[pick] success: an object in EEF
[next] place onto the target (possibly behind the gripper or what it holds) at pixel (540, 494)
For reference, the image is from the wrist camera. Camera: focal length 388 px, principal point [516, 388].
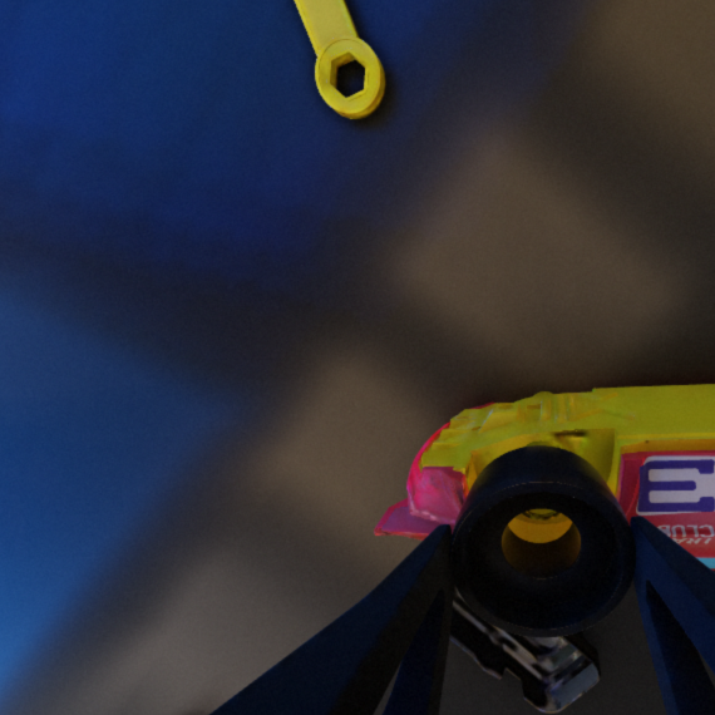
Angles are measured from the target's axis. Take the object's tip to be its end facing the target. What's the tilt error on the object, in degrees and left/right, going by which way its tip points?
3° left

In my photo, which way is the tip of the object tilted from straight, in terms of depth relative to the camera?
Toward the camera

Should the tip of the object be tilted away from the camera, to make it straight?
Yes

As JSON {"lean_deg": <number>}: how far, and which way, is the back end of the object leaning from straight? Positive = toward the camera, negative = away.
{"lean_deg": -2}
